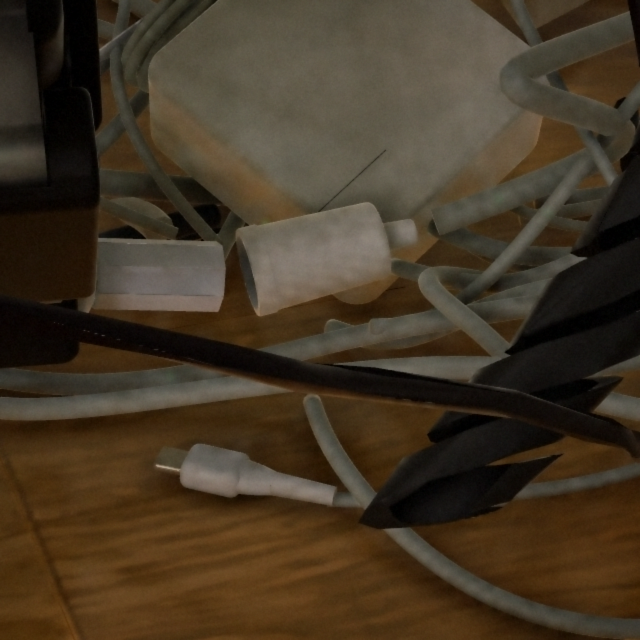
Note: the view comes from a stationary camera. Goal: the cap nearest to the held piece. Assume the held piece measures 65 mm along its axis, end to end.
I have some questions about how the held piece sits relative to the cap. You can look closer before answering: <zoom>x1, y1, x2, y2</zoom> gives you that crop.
<zoom>90, 140, 350, 400</zoom>
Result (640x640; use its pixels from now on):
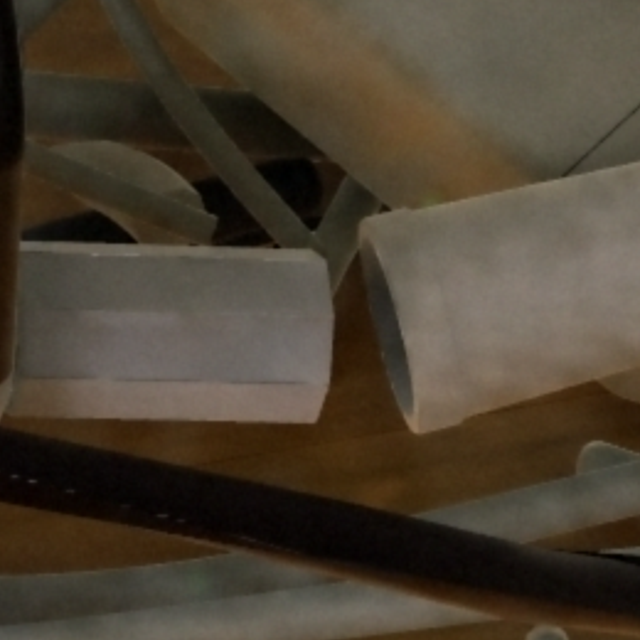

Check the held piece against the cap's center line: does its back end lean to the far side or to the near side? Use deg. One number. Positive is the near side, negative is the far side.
7.1

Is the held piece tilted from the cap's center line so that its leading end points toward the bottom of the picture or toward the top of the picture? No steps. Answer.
down

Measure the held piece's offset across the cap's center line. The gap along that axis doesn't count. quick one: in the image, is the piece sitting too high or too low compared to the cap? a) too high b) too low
a

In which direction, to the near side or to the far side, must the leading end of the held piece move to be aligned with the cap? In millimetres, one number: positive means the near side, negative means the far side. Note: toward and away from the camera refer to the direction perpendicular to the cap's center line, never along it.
-12.4

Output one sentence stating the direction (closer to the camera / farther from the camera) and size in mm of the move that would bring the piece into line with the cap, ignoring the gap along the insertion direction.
Move it 12.4 mm farther from the camera.

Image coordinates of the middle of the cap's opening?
(387, 327)

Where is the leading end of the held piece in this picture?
(313, 335)

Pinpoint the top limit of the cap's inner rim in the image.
(364, 235)

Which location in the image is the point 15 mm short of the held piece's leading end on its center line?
(140, 331)

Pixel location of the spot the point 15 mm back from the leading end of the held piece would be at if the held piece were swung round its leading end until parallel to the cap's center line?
(142, 379)

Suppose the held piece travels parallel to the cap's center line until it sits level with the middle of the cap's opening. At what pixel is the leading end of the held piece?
(403, 313)
